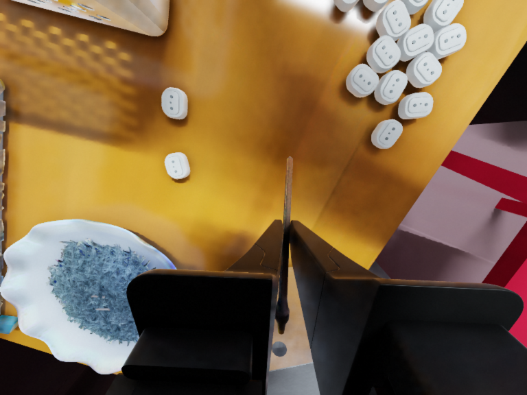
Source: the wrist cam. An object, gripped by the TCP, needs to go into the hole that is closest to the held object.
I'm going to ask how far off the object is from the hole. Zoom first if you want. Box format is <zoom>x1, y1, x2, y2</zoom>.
<zoom>220, 280, 320, 380</zoom>
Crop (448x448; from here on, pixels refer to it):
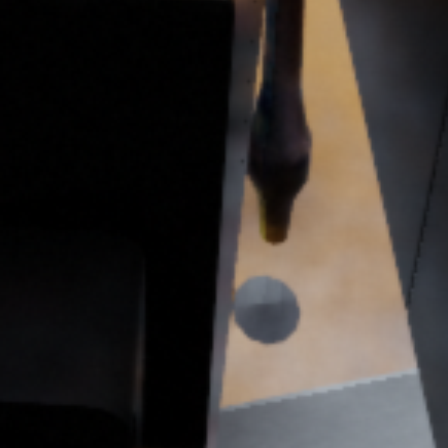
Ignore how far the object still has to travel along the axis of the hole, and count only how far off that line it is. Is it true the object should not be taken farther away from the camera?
Yes
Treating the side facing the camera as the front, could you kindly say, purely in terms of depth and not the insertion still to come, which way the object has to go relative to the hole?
Toward the front
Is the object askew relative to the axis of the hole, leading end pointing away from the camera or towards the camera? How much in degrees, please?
4° towards
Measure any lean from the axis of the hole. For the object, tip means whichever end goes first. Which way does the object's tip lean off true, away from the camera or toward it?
Toward
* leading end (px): x=273, y=232
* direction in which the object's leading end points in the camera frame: [-0.03, 0.98, 0.20]
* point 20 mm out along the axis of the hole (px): x=274, y=198
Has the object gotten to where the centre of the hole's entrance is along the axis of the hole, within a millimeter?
no
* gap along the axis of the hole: 11.5 mm
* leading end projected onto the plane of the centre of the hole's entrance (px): x=269, y=293
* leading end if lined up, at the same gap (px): x=270, y=246
